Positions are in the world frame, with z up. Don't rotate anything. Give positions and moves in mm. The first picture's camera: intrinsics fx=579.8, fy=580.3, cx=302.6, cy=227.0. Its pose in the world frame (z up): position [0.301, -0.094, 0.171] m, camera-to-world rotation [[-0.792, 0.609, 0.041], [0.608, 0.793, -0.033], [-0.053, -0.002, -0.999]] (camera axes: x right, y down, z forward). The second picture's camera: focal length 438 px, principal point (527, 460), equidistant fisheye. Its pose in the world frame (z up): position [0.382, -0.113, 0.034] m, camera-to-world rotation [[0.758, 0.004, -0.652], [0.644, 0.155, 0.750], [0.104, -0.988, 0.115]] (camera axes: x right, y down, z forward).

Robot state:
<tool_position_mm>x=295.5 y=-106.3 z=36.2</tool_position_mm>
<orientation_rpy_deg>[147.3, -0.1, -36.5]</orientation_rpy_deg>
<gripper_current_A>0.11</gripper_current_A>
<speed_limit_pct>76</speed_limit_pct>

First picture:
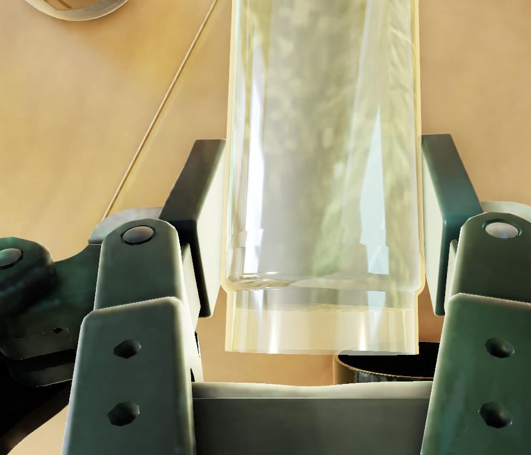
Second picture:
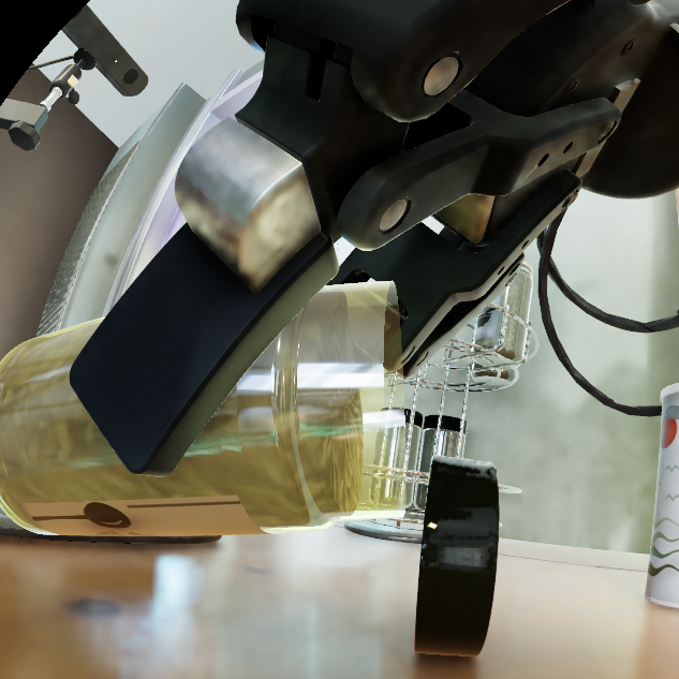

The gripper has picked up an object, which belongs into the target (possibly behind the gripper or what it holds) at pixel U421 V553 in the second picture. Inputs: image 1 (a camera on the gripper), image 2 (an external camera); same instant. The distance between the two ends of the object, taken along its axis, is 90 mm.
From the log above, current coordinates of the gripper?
x=295.5 y=-106.3 z=36.2
